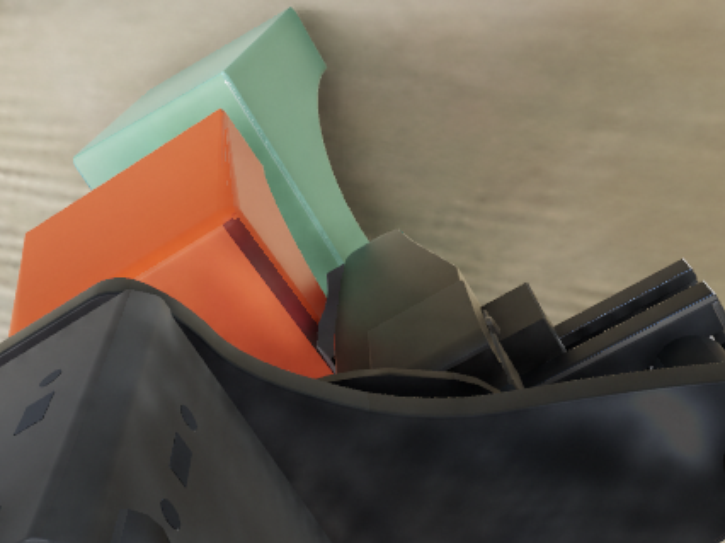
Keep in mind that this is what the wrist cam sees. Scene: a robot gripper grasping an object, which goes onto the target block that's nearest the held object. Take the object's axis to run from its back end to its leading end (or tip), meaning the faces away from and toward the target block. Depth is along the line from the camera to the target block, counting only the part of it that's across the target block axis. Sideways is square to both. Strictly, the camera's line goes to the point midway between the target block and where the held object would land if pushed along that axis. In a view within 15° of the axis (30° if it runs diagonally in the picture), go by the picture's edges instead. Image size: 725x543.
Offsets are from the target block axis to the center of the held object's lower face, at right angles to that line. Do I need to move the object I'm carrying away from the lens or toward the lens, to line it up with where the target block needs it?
I need to move it away from the lens.

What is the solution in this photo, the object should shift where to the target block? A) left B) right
A

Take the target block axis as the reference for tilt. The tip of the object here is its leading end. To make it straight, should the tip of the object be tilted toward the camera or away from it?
The tip should be tilted 14° toward the camera.

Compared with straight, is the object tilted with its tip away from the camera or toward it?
It's tilted with its tip away from the camera.

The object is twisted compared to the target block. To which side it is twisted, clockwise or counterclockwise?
Clockwise

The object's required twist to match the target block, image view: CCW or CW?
CCW

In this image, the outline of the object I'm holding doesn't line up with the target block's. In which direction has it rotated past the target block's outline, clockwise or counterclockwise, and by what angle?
Clockwise, 2°.

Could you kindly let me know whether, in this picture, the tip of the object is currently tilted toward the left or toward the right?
The tip is tilted toward the left.

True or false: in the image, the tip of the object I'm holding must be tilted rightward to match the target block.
True
